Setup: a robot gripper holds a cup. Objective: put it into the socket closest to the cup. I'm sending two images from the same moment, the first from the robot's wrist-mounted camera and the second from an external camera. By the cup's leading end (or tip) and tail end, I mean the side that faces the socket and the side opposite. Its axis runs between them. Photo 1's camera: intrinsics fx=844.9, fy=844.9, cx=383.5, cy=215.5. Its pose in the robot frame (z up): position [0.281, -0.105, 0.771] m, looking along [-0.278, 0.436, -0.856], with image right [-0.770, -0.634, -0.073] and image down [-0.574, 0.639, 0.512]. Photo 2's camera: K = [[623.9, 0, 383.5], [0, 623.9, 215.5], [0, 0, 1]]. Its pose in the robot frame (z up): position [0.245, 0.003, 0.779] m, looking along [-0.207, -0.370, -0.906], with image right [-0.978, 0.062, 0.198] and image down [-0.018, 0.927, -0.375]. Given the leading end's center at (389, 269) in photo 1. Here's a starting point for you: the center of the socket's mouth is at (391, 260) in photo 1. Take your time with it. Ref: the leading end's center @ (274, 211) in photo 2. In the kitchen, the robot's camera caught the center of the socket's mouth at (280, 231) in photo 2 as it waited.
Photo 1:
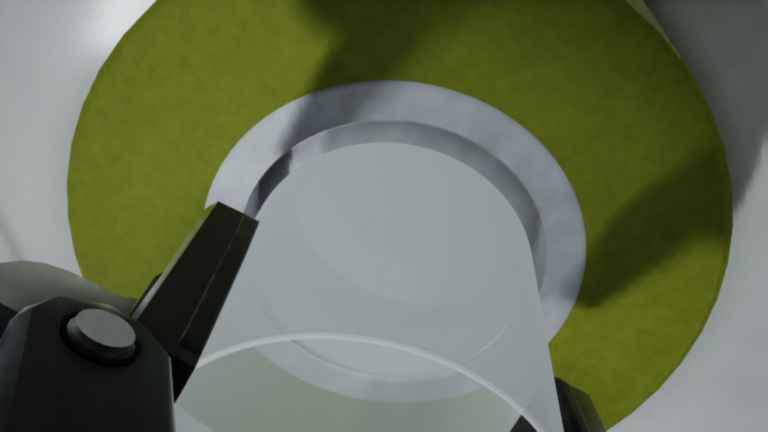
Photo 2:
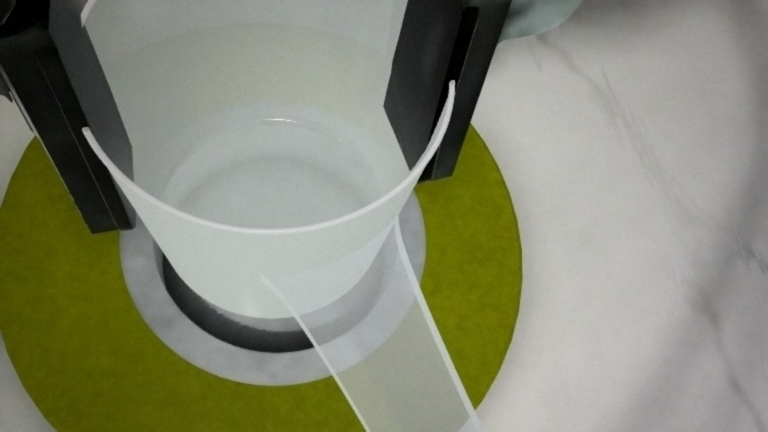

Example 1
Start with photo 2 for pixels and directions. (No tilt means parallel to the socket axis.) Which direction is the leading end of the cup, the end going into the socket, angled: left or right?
right
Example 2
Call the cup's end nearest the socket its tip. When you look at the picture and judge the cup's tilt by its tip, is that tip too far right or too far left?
The tip is too far right.
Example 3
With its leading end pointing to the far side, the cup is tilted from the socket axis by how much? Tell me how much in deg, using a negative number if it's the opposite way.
-1
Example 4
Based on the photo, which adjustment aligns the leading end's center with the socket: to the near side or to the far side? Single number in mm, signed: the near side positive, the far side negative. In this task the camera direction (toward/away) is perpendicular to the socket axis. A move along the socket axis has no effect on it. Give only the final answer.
1.7
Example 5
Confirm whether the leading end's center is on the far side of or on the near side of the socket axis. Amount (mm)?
Far side, 1.7 mm
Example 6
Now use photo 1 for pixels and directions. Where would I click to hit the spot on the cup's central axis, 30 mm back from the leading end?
(366, 400)
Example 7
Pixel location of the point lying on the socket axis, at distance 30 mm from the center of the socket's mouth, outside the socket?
(376, 389)
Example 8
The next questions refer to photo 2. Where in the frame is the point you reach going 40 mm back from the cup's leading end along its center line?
(272, 96)
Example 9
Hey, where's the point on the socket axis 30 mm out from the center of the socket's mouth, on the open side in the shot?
(289, 164)
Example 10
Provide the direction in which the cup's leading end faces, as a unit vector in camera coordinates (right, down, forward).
[-0.15, 0.39, 0.91]
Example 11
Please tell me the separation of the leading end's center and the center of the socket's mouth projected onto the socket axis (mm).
5.9 mm
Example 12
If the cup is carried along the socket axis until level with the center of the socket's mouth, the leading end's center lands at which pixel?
(273, 222)
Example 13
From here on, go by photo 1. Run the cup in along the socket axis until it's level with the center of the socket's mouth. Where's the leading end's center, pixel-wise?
(392, 248)
